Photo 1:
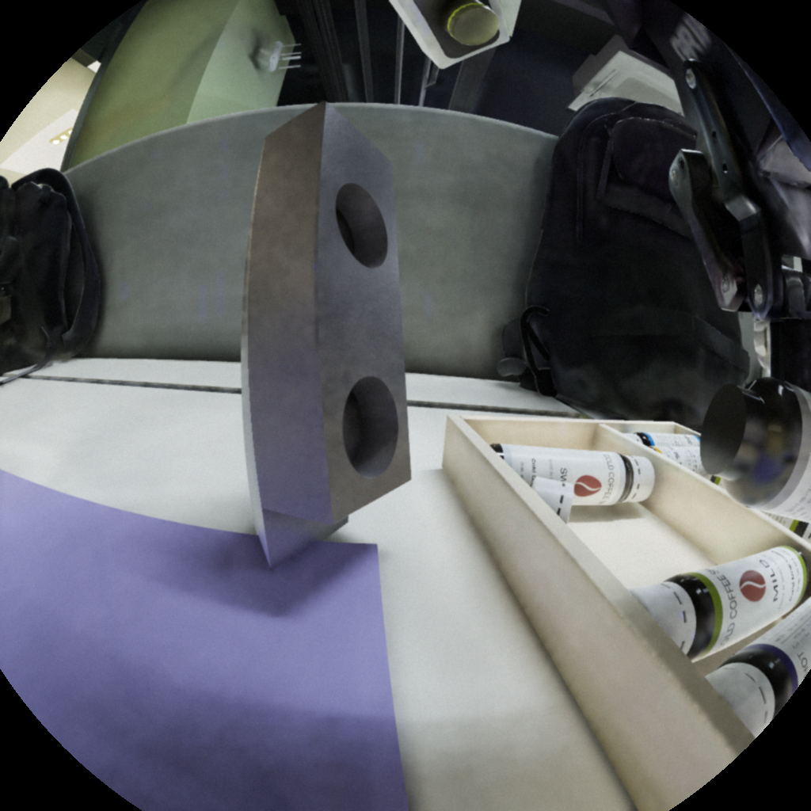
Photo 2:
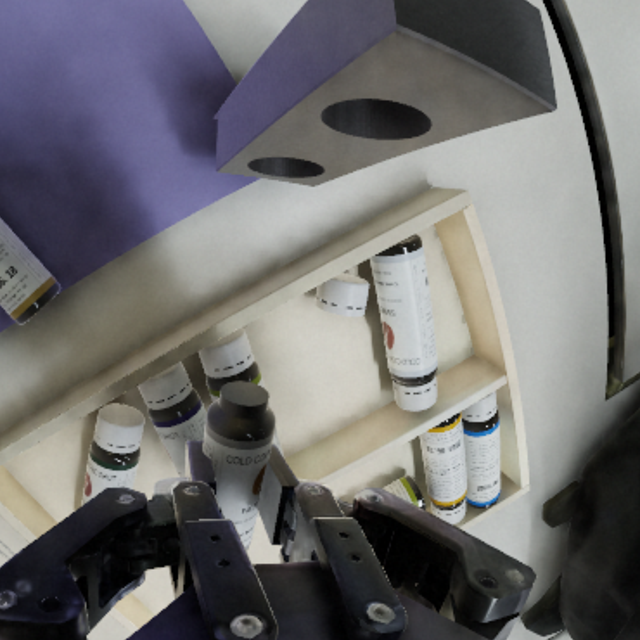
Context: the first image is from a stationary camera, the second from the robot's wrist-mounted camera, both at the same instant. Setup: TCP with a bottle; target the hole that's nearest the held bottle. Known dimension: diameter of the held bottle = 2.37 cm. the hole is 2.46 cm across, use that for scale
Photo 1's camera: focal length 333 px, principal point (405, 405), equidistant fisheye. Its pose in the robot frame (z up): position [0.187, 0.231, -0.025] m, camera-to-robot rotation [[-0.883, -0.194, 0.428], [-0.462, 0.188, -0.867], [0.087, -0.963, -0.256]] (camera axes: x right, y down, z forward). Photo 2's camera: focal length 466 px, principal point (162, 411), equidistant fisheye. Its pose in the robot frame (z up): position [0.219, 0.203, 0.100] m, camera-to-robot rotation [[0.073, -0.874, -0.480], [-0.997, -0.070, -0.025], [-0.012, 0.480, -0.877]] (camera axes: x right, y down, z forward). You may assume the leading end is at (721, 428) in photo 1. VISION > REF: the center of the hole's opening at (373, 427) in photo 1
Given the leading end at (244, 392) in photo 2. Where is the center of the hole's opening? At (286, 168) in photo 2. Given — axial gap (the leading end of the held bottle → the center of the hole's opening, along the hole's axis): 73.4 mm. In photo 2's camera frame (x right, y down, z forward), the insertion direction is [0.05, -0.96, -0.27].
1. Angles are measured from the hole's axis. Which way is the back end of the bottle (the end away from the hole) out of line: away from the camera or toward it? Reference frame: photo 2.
Away from the camera

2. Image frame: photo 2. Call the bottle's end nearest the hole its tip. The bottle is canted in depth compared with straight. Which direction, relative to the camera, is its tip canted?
Toward the camera

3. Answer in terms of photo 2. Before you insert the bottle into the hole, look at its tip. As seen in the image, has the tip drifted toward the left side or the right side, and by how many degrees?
The right side, 3 degrees

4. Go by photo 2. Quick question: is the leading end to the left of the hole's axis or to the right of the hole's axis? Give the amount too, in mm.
8.4 mm left

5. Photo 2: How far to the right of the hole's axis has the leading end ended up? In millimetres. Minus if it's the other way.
-8.4

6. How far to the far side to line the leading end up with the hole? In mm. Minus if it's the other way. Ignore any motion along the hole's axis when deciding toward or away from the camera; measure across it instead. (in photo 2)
2.0
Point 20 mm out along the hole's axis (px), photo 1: (453, 426)
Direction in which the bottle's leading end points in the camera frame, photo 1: [-0.89, -0.24, 0.38]
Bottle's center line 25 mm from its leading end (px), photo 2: (235, 454)
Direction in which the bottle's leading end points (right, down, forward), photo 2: [0.03, -0.85, -0.53]
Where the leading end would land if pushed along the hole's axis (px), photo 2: (259, 164)
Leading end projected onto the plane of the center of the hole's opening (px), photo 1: (353, 436)

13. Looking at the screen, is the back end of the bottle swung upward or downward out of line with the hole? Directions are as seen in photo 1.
downward

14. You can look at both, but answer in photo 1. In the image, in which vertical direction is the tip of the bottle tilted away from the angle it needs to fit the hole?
Up
